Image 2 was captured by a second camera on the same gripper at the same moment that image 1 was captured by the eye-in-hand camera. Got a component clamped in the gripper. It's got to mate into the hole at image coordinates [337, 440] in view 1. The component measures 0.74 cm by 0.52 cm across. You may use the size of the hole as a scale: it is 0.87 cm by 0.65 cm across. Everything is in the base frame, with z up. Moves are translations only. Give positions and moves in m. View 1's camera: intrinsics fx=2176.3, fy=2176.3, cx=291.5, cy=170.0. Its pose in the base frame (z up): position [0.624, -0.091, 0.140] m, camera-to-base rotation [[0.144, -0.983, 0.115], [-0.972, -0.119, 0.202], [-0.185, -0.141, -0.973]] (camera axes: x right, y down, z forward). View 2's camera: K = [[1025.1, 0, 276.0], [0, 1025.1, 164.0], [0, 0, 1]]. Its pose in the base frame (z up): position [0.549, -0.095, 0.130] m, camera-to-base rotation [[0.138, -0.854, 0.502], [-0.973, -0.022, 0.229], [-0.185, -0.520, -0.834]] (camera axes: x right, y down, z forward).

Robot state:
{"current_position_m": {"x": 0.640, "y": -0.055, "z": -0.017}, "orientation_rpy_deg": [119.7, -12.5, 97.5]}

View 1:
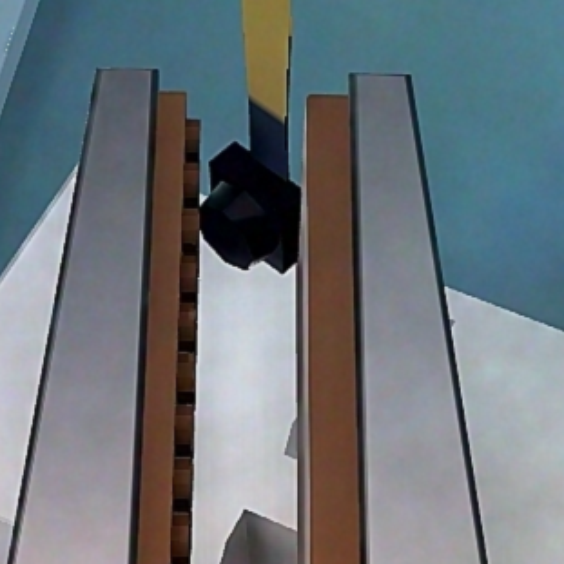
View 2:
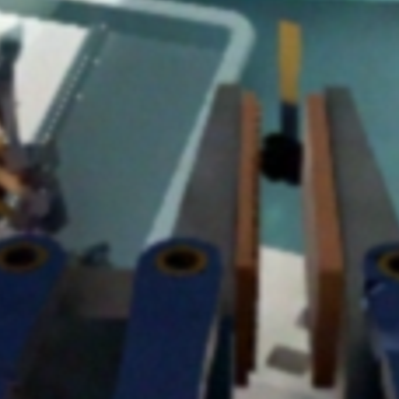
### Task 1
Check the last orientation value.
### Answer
[119.7, -12.5, 97.5]
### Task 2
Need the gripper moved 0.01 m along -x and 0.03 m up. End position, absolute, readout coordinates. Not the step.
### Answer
{"x": 0.630, "y": -0.055, "z": 0.013}
